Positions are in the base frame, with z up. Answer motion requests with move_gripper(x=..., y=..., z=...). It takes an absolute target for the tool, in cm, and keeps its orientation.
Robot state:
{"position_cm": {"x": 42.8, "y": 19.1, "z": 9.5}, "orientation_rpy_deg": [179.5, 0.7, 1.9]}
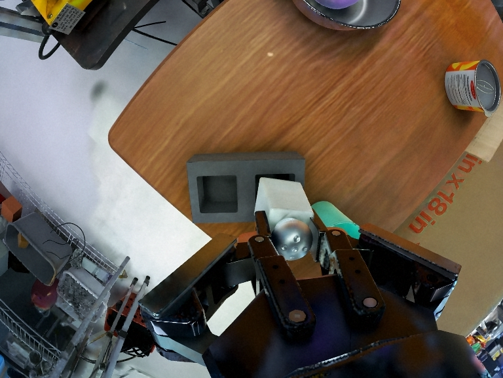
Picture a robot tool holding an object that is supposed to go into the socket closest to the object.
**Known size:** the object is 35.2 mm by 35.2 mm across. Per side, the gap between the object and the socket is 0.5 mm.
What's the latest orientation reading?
[179.5, 0.7, 1.9]

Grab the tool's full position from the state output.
{"x": 42.8, "y": 19.1, "z": 9.5}
